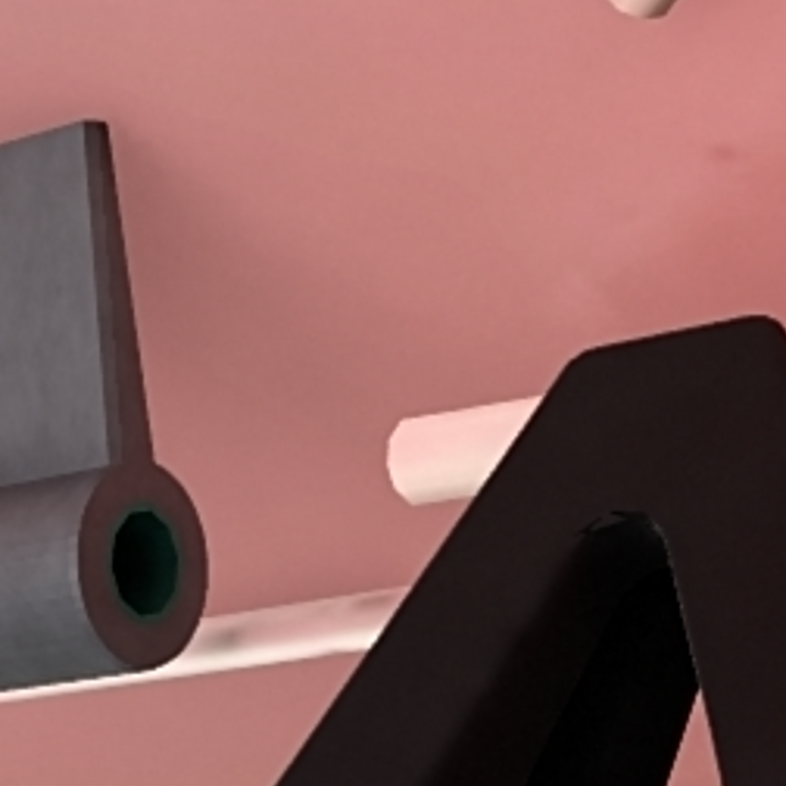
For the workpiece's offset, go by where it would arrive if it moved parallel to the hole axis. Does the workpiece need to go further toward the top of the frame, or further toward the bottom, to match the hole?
Further toward the bottom
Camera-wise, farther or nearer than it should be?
Nearer
